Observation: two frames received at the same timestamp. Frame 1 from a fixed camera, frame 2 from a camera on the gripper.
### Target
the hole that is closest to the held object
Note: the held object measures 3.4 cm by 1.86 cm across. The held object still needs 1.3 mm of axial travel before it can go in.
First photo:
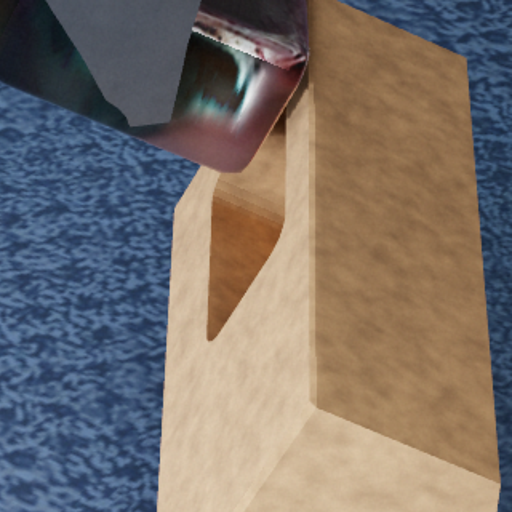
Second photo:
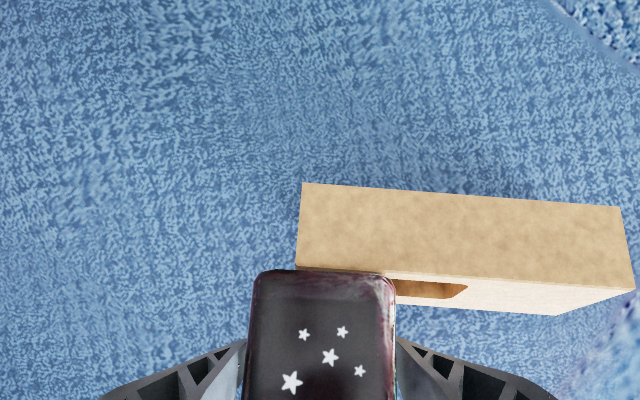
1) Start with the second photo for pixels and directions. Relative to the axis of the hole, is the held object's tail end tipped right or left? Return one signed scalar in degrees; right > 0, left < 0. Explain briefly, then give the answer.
Leading end at [324, 279]
20 mm back along its center line: [320, 363]
If it were straight, that would be at [318, 363]
The difference has a component of 1.5 px right
At about 4.23 px/mm, that's 1.5 / 4.23 = 0.4 mm
Its tail end leans asin(0.4 / 20) = 1° that way, so its leading end points left
Answer: 1

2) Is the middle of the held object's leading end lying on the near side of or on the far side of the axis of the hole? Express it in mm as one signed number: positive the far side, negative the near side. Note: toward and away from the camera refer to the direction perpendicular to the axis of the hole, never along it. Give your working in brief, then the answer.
The second photo: leading end at [324, 279], hole at [395, 287]
The first photo: leading end at [272, 59], hole at [247, 207]
Let g be the gap along the axis, d the offset away from the second photo's camera, and s the offset to the right in the second photo
s ≈ -18.6 mm
In the second photo it looks -1.4 mm out along the axis: 0.97 g + 0.22 d + 0.02 s = -1.4
In the first photo it looks -17.8 mm across the axis (down is positive): 0.9 d + 0.43 s = -17.8
Solving: g = 1.4 mm, d = -10.9 mm
Answer: -10.9

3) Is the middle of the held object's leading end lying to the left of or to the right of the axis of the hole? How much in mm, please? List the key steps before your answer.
Leading end at [324, 279], hole at [395, 287]
Gap along the axis ≈ 1.3 mm
Pushed straight in, it lands at [324, 274]
Its miss has a component of 71.3 px left
Scale that way ≈ 3.84 px/mm
Offset = 71.3 / 3.84 = 18.6 mm
Answer: Left, 18.6 mm

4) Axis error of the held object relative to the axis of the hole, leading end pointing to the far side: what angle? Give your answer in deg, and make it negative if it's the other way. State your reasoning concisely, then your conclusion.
If it were straight, the held object would be seen about 77° from end-on
It's seen about 77° from end-on
Its tail end leans 77 - 77 = 0°
Answer: 0

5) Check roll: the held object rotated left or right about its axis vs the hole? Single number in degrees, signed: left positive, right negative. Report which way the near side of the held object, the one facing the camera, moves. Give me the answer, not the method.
2
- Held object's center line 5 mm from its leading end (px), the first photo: [236, 44]
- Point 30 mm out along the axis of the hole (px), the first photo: [19, 109]
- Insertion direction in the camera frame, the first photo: [0.91, 0.37, 0.18]
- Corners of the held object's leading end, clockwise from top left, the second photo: [254, 267], [394, 274], [384, 290], [263, 284]
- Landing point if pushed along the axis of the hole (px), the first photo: [282, 63]
